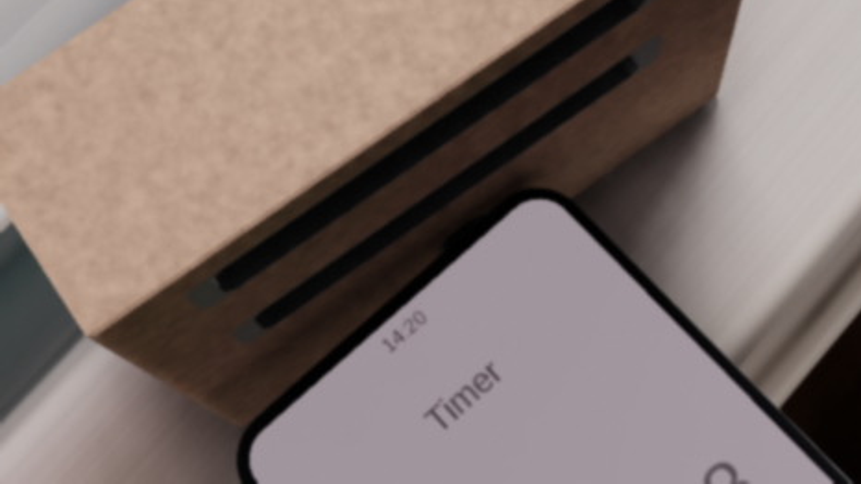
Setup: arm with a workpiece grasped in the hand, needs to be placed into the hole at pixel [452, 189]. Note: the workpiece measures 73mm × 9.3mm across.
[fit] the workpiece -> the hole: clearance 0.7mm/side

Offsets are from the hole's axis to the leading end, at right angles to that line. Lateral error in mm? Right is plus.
-21.0 mm
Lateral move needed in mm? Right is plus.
21.0 mm
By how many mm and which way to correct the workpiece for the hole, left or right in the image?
21.0 mm right
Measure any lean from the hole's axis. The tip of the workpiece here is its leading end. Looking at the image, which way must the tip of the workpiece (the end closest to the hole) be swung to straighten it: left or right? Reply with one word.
right
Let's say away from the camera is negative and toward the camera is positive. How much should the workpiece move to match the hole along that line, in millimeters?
+19.1 mm
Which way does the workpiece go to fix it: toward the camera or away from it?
Toward the camera, 19.1 mm.
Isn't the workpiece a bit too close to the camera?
No
